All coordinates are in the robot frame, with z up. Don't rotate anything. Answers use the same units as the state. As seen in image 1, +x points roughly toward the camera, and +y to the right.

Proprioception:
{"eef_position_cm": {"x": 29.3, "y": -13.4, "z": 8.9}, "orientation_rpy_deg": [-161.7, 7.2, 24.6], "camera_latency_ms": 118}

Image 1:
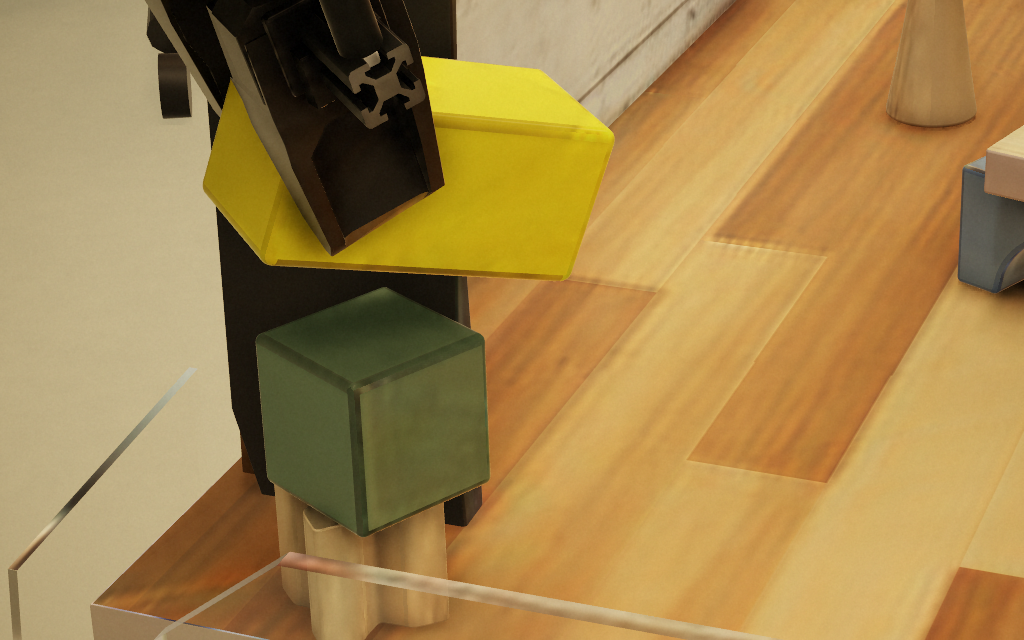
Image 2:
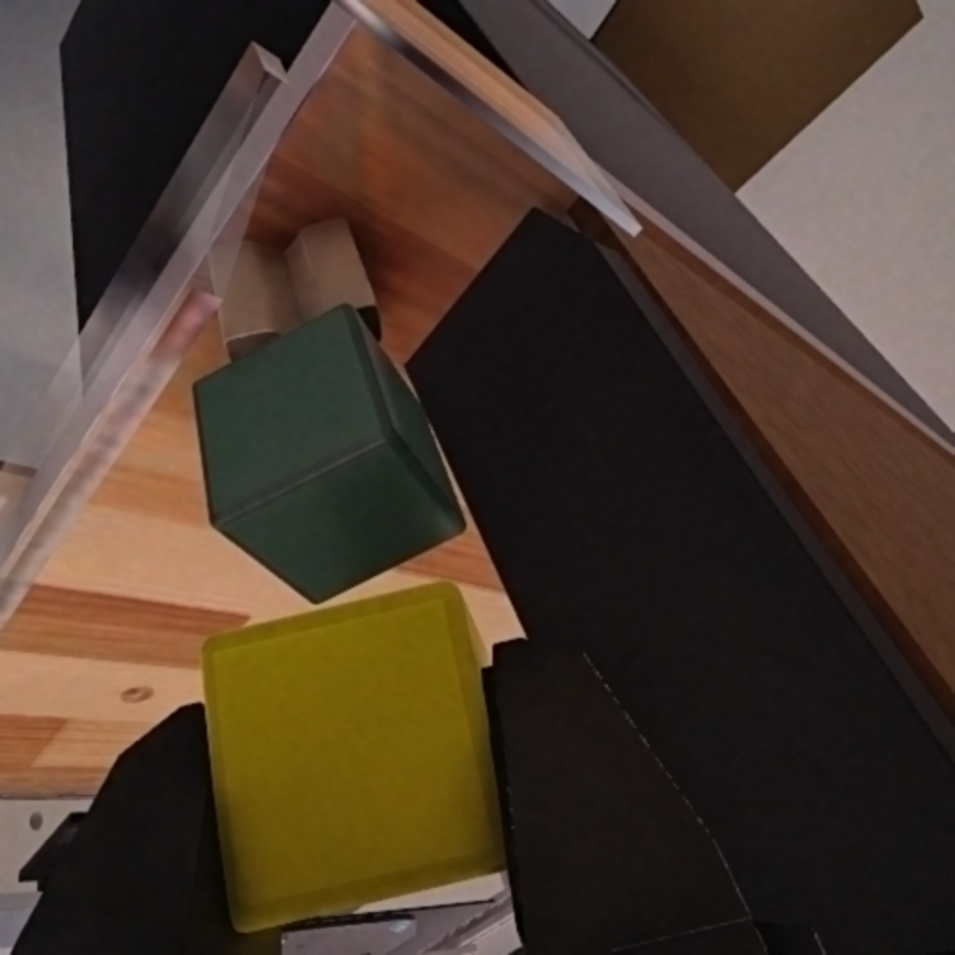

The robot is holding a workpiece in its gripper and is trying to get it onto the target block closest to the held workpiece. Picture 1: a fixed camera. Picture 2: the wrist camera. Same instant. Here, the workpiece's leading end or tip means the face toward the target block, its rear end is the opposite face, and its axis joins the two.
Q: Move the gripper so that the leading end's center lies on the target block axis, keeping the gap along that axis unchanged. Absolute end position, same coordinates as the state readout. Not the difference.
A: {"x": 29.4, "y": -13.8, "z": 8.9}
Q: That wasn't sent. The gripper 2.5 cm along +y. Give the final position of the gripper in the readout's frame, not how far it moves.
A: {"x": 29.3, "y": -10.9, "z": 8.9}
